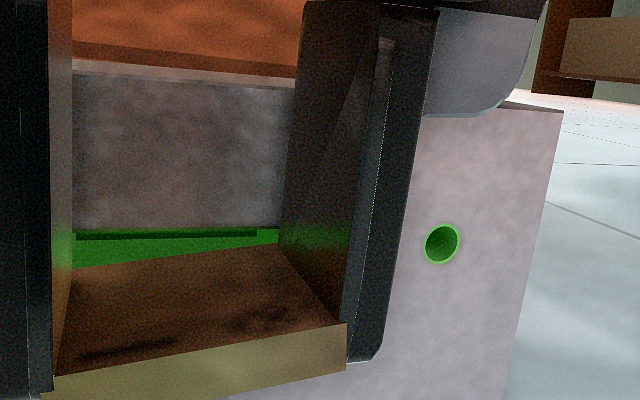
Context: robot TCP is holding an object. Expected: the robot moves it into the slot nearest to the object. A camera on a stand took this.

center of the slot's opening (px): [183, 252]
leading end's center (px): [181, 274]
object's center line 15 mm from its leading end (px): [195, 328]
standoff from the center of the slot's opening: 4 mm
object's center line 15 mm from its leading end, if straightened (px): [199, 328]
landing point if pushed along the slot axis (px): [178, 263]
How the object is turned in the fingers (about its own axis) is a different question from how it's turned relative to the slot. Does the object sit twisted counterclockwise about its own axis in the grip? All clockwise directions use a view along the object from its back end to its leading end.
yes
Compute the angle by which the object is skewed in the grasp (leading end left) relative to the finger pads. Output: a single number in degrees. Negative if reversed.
0
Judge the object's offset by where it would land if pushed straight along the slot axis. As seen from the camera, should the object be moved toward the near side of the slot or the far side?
near
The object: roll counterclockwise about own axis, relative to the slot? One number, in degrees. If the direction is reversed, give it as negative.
7
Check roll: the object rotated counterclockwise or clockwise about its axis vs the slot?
counterclockwise
